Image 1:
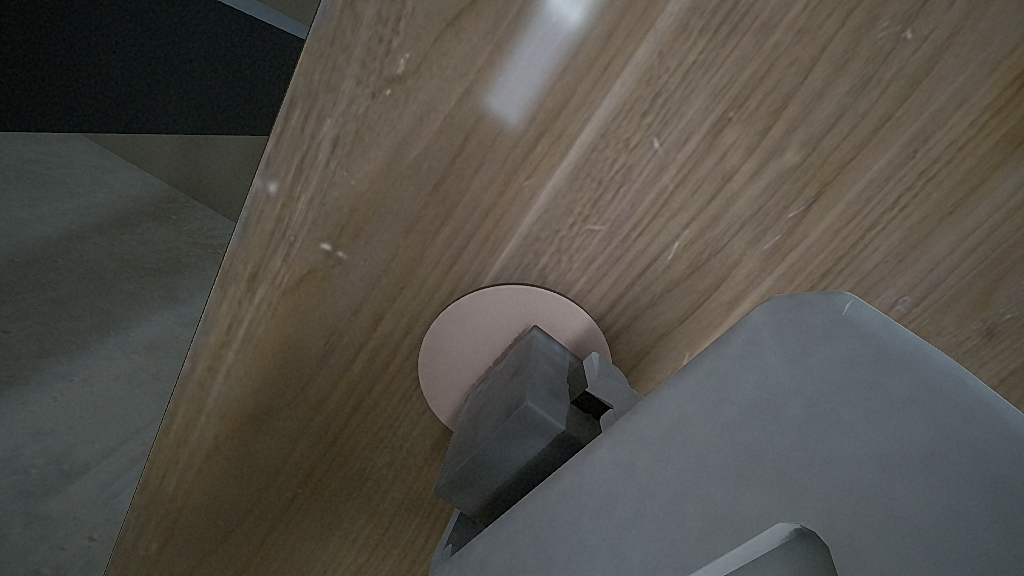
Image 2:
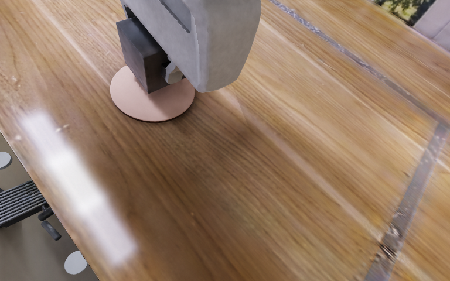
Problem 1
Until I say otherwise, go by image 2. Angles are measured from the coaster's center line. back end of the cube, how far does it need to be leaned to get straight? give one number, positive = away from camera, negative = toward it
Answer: +4°

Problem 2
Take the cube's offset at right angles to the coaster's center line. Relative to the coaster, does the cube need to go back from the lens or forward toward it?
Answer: Forward toward the lens, 14 mm.

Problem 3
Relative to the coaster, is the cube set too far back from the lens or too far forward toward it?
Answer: Too far back from the lens, 14 mm.

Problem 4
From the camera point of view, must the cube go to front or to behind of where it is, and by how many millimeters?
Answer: To front, 14 mm

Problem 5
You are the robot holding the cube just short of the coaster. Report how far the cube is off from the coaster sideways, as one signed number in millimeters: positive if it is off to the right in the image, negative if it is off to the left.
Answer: +5 mm
